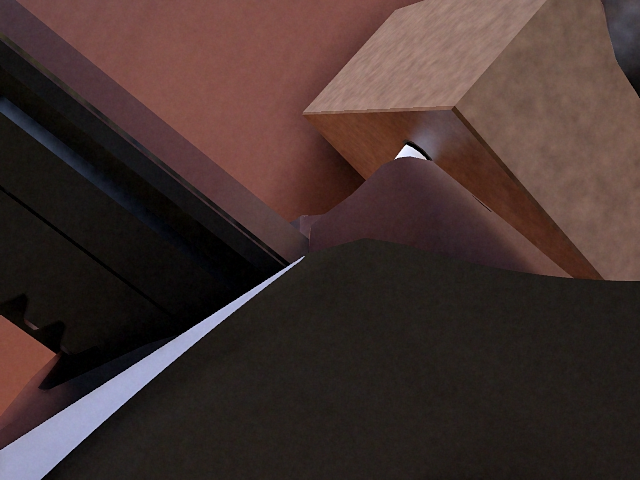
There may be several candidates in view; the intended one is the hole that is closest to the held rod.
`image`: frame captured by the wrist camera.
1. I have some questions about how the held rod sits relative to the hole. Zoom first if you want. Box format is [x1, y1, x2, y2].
[390, 100, 490, 200]
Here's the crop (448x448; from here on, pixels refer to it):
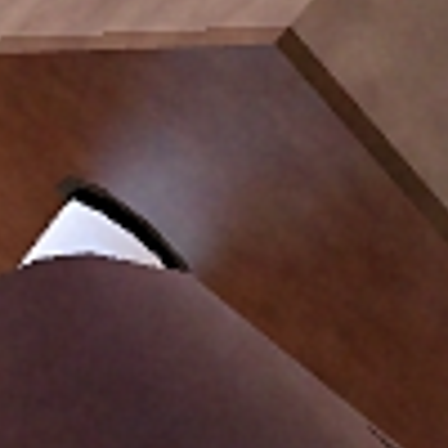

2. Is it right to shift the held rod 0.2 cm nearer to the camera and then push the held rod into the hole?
Not yet. That move goes the wrong way. Tilt the held rod's rear end 4° to the left and 5° nearer to the camera, pivoting on its leading end. Move the held rod 0.2 cm further from the camera. Then guide it straight in.

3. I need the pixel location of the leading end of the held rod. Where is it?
(118, 241)

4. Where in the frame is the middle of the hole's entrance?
(126, 238)

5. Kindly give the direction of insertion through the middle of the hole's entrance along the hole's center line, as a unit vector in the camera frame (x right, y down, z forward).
[0.65, -0.75, 0.11]

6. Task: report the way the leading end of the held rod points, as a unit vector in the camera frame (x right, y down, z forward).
[0.61, -0.79, 0.02]

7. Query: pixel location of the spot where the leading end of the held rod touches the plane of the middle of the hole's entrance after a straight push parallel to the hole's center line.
(134, 223)
